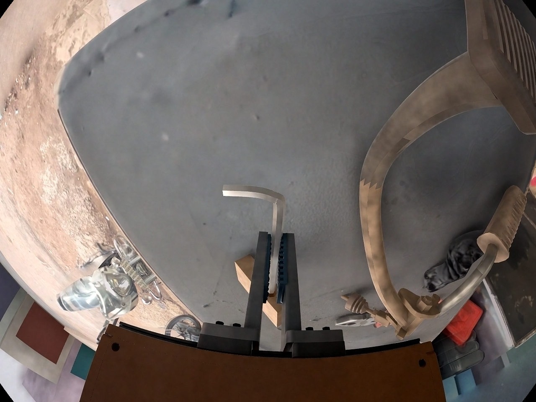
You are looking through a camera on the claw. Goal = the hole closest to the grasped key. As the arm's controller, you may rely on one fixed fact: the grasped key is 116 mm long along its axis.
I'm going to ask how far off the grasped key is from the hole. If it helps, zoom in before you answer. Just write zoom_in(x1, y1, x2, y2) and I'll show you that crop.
zoom_in(220, 230, 320, 330)
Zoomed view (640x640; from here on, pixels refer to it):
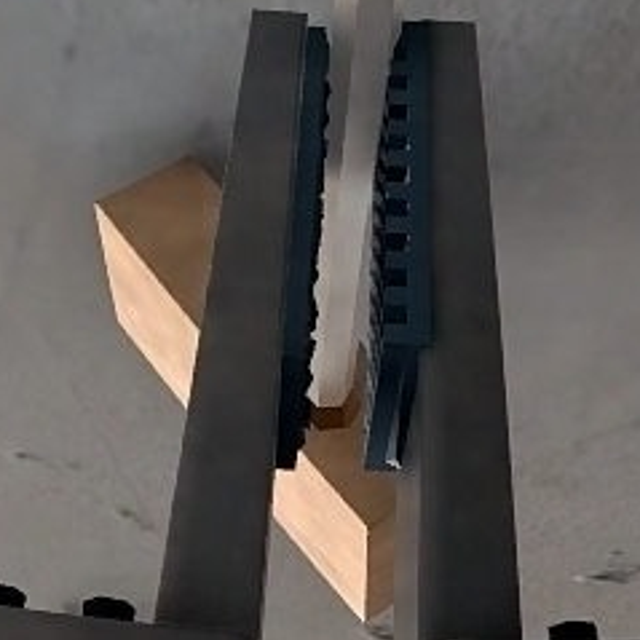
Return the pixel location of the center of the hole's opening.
x=331, y=406
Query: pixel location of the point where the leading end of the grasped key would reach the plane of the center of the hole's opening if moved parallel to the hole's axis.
x=328, y=408
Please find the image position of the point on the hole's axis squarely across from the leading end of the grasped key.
x=331, y=386
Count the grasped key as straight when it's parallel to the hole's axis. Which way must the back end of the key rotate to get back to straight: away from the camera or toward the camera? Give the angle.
Away from the camera, 4.4°
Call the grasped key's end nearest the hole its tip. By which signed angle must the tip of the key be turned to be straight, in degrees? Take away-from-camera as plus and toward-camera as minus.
-4.4°
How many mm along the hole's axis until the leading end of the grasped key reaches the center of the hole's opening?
5.7 mm
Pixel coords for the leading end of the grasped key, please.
x=327, y=387
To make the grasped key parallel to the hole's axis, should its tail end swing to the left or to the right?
Left
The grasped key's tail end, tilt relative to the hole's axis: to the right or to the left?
Right
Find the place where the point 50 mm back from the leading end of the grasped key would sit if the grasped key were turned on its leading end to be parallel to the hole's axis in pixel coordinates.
x=323, y=162
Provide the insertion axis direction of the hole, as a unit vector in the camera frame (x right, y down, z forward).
[0.02, 0.82, 0.57]
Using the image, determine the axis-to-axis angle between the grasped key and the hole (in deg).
5.3 degrees
